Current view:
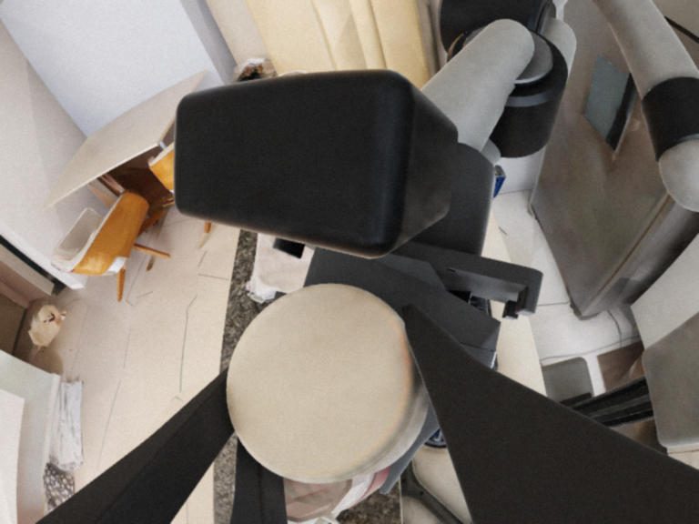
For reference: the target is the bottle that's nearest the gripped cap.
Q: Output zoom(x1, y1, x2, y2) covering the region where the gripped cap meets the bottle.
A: zoom(160, 134, 550, 524)
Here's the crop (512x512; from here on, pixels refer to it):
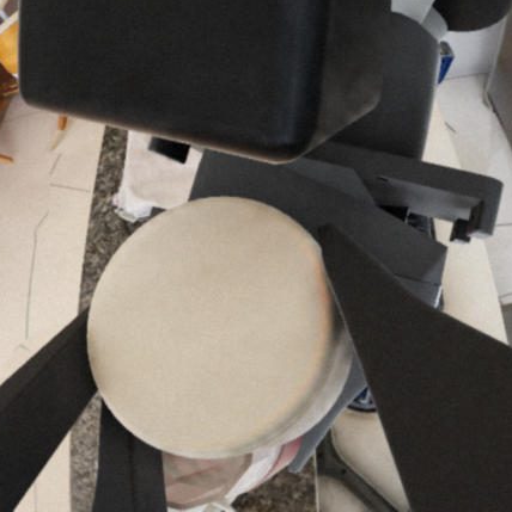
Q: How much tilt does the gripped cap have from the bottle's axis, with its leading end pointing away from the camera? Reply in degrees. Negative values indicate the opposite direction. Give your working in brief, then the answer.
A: Leading end at [245, 344]
20 mm back along its center line: [201, 321]
If it were straight, that would be at [209, 324]
The difference has a component of 9.3 px away from the camera
At about 6.61 px/mm, that's 9.3 / 6.61 = 1.4 mm
Its rear end leans asin(1.4 / 20) = 4° that way, so its leading end points towards the camera
Answer: -4
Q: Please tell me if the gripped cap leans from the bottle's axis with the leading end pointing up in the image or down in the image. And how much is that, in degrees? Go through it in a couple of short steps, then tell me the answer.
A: Leading end at [245, 344]
20 mm back along its center line: [201, 321]
If it were straight, that would be at [209, 324]
The difference has a component of 1.9 px up in the image
At about 6.81 px/mm, that's 1.9 / 6.81 = 0.3 mm
Its rear end leans asin(0.3 / 20) = 1° that way, so its leading end points down in the image
Answer: 1° down
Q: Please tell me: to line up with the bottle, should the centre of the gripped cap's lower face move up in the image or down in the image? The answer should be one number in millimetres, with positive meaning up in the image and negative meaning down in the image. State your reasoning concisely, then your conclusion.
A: Leading end at [245, 344], bottle at [171, 429]
Gap along the axis ≈ 4.3 mm
Pushed straight on, it lands at [250, 348]
Its miss has a component of 93.0 px up in the image
Scale that way ≈ 4.95 px/mm
Offset = 93.0 / 4.95 = 18.8 mm
Answer: -18.8
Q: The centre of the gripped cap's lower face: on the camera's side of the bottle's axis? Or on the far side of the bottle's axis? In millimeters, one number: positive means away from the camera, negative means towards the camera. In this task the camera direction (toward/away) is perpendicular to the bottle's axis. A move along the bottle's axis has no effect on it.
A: -13.6
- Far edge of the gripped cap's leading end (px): [152, 333]
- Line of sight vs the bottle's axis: 24°
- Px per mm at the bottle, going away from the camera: 4.7
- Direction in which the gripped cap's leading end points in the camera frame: [0.31, 0.53, 0.79]
